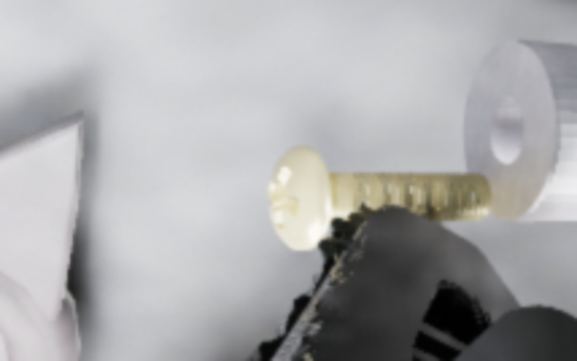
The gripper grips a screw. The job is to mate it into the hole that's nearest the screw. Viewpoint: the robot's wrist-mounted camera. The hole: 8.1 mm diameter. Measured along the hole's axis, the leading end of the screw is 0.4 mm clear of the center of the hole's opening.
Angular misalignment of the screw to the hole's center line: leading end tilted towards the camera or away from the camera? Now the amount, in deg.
6° away
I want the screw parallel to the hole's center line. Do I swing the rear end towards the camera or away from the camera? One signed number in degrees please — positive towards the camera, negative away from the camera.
-6
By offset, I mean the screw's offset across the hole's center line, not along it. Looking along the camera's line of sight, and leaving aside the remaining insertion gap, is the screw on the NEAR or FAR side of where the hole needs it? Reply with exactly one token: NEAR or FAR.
FAR
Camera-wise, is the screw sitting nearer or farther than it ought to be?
farther
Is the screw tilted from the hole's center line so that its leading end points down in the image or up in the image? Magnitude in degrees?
1° up
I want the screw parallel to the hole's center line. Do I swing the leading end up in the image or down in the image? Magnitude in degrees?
1° down
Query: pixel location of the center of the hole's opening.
[506, 130]
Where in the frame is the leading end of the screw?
[477, 196]
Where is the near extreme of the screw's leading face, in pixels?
[491, 197]
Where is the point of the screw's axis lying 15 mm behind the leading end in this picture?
[376, 197]
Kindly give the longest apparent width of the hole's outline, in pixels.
66
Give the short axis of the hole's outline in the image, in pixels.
34
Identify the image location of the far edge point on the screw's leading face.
[463, 195]
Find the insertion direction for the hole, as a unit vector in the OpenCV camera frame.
[0.82, -0.02, 0.57]
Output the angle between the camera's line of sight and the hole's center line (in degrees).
59
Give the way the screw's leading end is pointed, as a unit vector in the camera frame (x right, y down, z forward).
[0.75, -0.04, 0.66]
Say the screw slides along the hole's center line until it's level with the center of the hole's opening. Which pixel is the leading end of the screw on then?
[480, 196]
